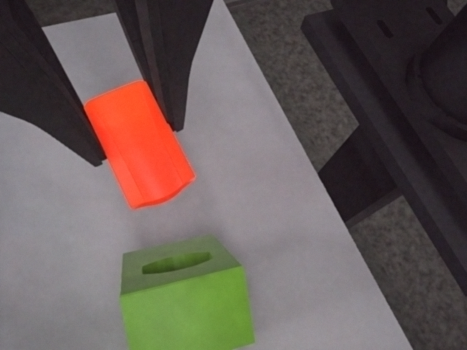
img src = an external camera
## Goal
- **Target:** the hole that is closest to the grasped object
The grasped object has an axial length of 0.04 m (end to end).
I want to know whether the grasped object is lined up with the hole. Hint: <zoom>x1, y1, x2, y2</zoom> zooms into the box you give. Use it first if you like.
<zoom>0, 30, 290, 320</zoom>
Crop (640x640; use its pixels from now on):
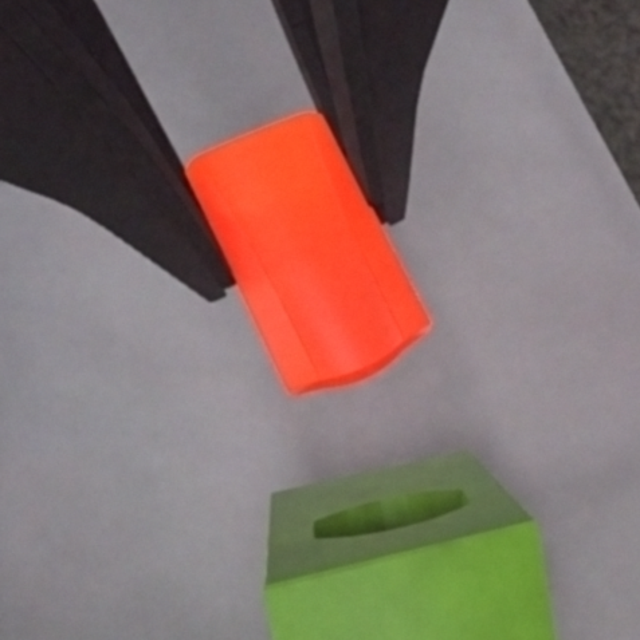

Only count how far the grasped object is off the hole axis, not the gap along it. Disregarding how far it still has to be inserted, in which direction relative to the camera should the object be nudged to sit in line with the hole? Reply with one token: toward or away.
away

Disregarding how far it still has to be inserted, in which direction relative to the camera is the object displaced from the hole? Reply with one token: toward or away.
toward

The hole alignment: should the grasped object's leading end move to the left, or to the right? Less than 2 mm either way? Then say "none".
none

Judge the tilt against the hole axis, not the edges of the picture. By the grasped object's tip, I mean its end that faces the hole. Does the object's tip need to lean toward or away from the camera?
It needs to lean away from the camera.

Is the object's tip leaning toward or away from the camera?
It's leaning toward the camera.

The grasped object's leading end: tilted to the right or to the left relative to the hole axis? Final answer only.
right

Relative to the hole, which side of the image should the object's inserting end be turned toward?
Left

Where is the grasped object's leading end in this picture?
(367, 372)

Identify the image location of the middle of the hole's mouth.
(391, 512)

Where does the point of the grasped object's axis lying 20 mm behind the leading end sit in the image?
(311, 258)

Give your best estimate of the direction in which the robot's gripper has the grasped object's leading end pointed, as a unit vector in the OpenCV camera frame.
[0.46, 0.89, -0.09]

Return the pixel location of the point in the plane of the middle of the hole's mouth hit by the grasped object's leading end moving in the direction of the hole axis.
(394, 529)

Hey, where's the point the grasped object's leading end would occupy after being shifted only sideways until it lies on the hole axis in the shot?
(365, 365)
